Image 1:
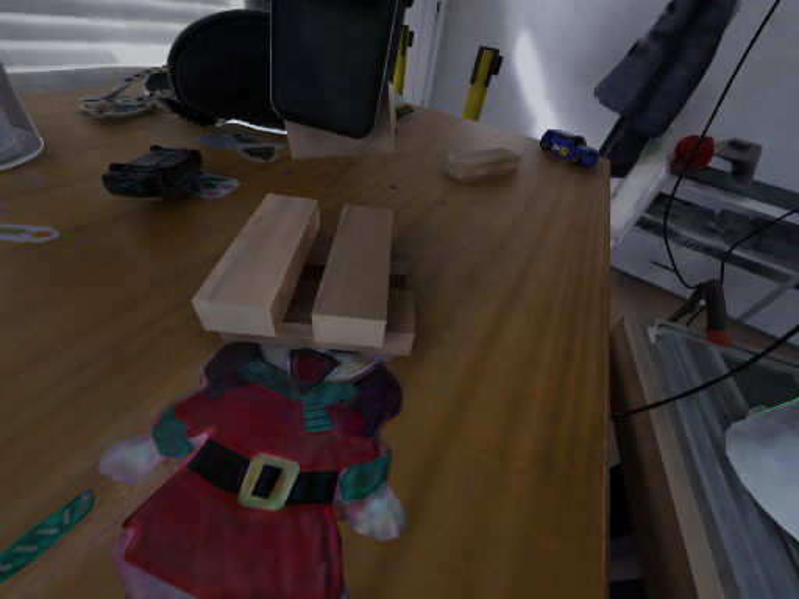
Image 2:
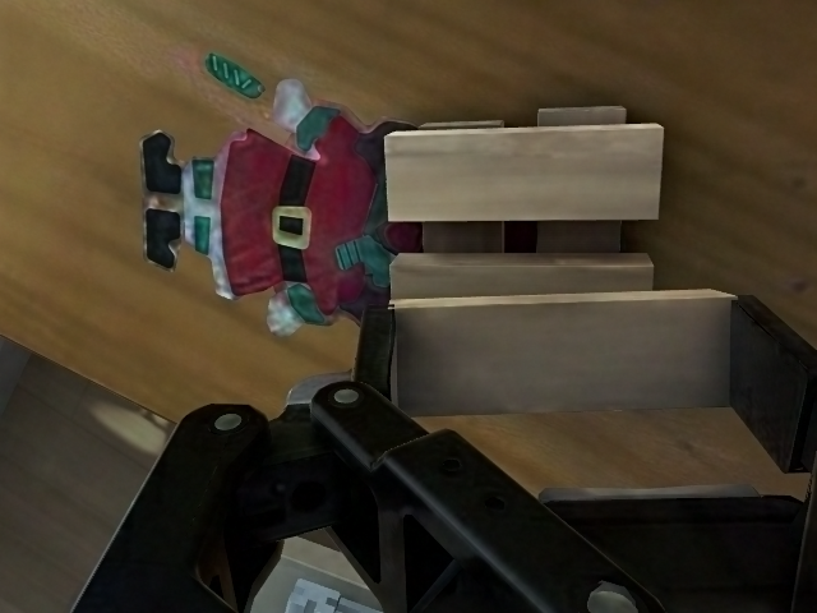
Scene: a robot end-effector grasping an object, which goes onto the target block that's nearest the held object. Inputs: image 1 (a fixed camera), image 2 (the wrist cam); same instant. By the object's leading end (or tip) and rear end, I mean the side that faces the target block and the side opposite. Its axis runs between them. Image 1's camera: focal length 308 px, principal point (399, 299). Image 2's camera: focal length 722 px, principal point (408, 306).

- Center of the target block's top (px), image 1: (361, 250)
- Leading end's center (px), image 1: (359, 137)
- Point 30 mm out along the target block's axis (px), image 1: (365, 179)
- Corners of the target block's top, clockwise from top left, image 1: (344, 203), (394, 209), (387, 322), (309, 314)
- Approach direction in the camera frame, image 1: [-0.13, 0.71, 0.69]
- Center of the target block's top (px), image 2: (517, 305)
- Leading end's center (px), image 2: (550, 345)
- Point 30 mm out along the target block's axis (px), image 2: (512, 342)
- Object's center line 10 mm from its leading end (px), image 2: (558, 353)
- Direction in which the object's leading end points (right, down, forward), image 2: [0.01, -0.13, 0.99]
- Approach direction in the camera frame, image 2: [0.18, -0.31, 0.93]
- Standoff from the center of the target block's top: 40.1 mm
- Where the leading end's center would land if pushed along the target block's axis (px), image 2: (550, 294)
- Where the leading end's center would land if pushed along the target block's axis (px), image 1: (355, 236)
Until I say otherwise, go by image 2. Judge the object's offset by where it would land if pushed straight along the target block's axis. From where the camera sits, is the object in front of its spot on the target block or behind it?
in front
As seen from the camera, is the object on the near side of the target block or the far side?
near
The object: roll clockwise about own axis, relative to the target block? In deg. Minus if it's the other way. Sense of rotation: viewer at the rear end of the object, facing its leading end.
0
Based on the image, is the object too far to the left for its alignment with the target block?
No
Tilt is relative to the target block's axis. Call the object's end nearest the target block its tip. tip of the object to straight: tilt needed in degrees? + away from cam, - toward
-11°
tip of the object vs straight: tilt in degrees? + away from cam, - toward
+11°
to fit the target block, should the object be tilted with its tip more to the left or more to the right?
right
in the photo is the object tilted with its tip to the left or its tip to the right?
left
